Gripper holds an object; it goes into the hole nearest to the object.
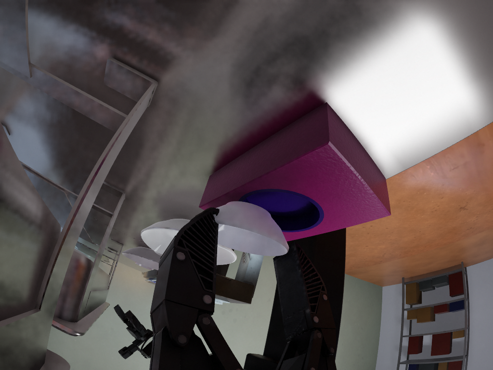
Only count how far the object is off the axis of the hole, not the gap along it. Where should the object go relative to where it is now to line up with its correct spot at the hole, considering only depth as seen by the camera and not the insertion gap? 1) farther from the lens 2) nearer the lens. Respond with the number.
1
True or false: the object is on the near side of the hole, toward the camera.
True
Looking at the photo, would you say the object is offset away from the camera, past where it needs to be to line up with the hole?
No
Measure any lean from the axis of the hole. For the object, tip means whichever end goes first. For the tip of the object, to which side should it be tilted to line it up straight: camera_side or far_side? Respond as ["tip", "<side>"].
["tip", "far_side"]
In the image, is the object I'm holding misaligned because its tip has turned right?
Yes
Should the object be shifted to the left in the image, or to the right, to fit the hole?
It should be shifted to the right.
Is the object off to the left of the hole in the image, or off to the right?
It's off to the left.
